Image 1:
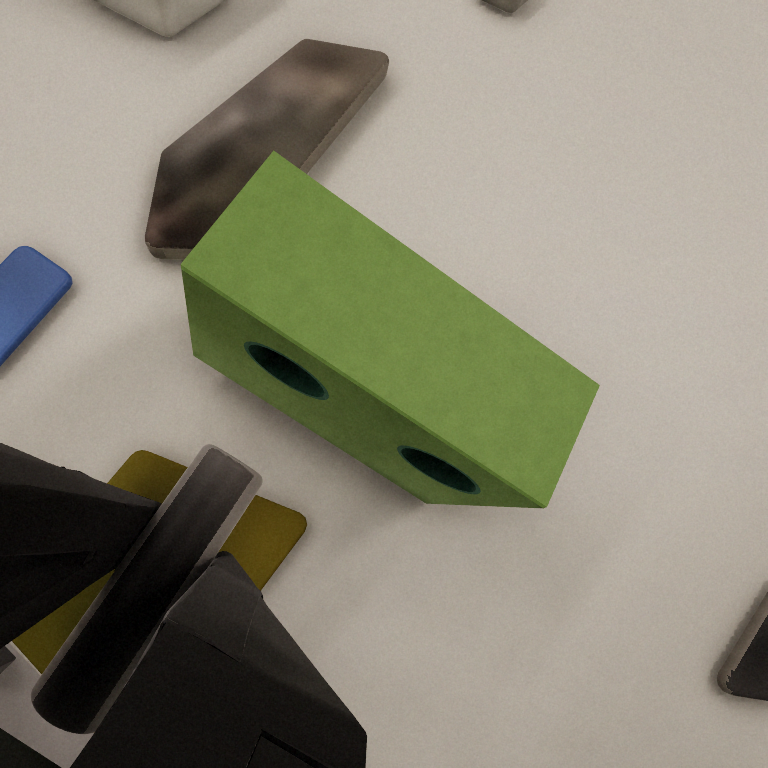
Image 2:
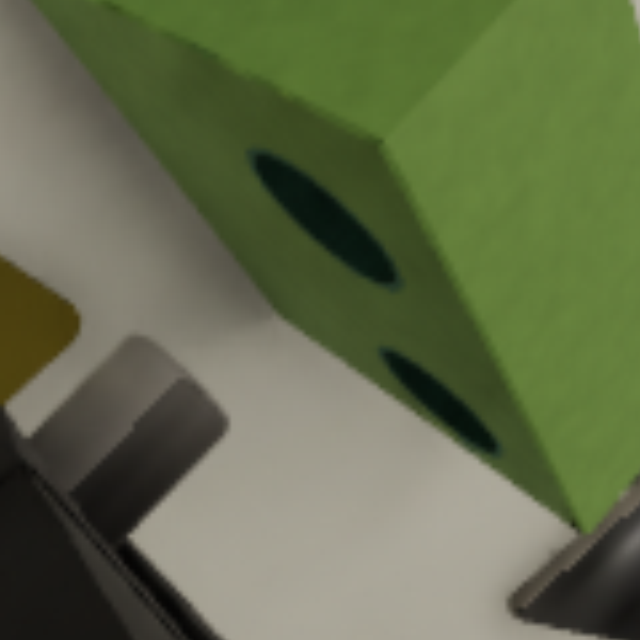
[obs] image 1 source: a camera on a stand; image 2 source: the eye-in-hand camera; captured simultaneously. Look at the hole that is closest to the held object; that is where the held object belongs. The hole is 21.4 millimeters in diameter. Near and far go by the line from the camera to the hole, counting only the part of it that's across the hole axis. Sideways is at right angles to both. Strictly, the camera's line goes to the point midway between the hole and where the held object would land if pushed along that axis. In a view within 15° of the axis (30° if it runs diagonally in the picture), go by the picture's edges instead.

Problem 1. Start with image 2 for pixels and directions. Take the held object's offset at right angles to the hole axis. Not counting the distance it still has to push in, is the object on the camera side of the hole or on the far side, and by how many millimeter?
On the far side, 2 mm.
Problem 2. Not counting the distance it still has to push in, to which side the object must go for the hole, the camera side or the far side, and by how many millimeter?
To the camera side, 2 mm.
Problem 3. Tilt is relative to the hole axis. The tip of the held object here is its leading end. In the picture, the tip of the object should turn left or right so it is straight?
left
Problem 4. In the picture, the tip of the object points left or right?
right
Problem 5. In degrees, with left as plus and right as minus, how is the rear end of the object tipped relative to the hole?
+2°
